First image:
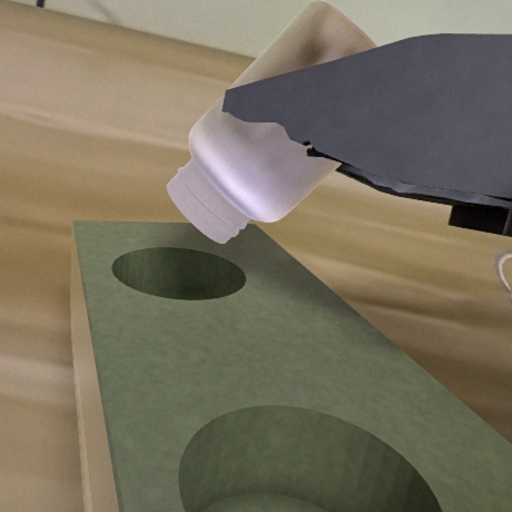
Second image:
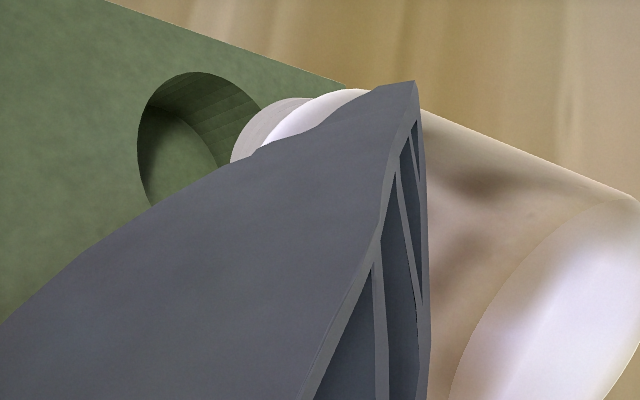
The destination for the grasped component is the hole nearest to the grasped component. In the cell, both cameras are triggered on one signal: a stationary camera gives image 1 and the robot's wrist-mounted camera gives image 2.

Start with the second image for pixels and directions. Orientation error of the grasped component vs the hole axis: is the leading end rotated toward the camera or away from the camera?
Away
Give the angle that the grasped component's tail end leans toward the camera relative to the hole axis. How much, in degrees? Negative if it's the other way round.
26
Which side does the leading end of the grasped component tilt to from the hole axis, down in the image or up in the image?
Up
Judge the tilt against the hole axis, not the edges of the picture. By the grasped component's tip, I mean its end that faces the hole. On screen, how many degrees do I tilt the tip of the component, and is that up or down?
28°, down
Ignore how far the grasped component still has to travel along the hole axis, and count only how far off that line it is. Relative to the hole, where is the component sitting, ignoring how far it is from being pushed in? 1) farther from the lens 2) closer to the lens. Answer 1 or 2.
2
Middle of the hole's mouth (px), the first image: [179, 270]
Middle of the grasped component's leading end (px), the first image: [197, 213]
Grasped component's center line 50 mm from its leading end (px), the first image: [342, 68]
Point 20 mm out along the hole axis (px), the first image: [186, 200]
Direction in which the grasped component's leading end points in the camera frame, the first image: [-0.69, 0.66, 0.30]
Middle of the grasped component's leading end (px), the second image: [288, 161]
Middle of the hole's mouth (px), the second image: [222, 167]
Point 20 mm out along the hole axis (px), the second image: [302, 139]
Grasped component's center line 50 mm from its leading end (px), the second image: [523, 318]
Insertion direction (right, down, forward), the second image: [-0.77, 0.21, 0.61]
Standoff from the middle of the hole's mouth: 16.8 mm
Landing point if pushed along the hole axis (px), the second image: [221, 183]
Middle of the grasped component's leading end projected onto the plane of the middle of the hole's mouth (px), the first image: [190, 271]
